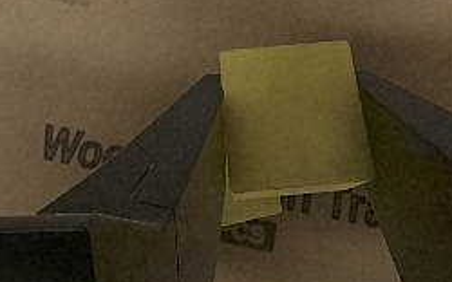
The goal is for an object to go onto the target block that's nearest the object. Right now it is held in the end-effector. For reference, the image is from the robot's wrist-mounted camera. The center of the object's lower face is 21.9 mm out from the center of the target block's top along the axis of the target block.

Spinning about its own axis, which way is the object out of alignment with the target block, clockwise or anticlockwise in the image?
It's out clockwise.
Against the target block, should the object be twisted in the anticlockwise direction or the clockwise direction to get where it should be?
anticlockwise
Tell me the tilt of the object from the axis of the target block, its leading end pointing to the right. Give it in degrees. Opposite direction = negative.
0
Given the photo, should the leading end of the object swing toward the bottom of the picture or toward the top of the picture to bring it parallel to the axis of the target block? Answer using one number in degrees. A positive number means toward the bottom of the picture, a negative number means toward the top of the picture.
-10
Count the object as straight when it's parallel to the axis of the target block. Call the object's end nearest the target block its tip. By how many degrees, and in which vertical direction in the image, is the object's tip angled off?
10° down
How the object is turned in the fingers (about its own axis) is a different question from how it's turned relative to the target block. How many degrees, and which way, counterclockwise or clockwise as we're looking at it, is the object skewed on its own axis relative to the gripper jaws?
3 degrees counterclockwise
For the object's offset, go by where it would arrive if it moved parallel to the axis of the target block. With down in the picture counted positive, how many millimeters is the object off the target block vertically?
-10 mm
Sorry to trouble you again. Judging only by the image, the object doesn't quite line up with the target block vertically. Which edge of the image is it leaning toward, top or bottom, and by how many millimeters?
Top, 10 mm
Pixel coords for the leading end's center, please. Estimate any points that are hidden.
[283, 133]
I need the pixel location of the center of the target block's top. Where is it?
[224, 171]
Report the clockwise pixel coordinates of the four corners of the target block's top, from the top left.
[168, 131], [261, 111], [283, 213], [185, 236]
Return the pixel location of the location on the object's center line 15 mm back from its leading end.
[288, 121]
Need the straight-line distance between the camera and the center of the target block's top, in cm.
14.3 cm
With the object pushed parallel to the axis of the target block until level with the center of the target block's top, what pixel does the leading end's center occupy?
[275, 131]
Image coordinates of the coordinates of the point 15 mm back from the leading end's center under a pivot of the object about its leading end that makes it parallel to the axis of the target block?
[289, 135]
